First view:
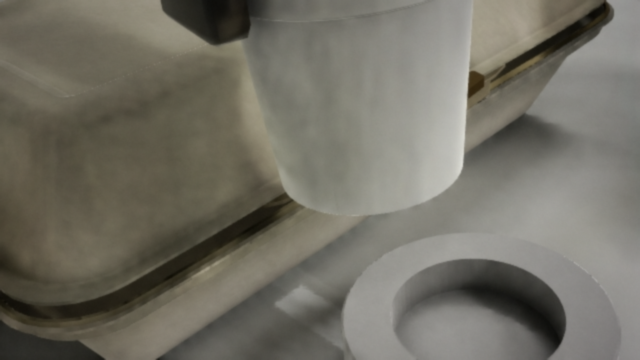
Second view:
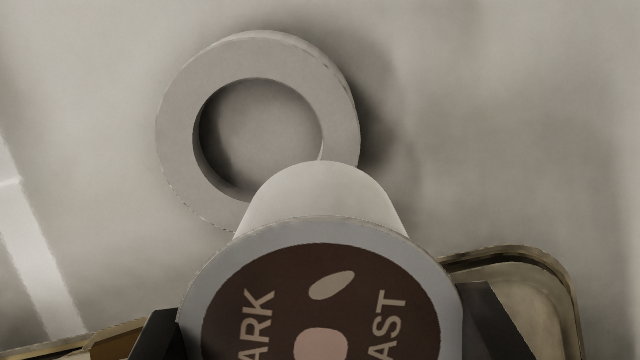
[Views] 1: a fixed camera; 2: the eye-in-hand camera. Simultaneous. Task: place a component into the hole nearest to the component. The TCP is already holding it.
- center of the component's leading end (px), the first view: [371, 167]
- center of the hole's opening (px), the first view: [476, 313]
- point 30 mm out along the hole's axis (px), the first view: [479, 206]
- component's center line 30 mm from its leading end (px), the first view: [354, 24]
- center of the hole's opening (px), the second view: [257, 142]
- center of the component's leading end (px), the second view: [320, 229]
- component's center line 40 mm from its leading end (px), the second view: [320, 333]
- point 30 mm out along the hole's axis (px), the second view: [245, 173]
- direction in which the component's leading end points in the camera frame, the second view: [0.00, -0.40, 0.92]
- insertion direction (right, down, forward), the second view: [0.00, -0.32, 0.95]
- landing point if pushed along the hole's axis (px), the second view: [320, 175]
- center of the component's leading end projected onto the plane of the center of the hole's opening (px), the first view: [381, 320]

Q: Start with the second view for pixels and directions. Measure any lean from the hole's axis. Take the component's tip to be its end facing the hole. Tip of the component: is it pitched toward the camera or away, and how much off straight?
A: Toward, 5°

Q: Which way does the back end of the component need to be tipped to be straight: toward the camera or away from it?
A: The back end needs to be tipped toward the camera.

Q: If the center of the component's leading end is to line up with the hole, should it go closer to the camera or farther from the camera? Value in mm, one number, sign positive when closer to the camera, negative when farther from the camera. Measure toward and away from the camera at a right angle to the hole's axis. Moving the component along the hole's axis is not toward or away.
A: 7.0

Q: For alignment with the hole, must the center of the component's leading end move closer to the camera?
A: yes

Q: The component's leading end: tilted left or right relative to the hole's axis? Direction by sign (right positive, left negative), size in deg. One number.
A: -1

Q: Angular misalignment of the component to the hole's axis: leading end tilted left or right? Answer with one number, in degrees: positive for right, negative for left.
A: -1

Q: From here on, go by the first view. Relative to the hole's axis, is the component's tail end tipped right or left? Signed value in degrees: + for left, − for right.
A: 3

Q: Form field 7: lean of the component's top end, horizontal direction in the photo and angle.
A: Left, 3°
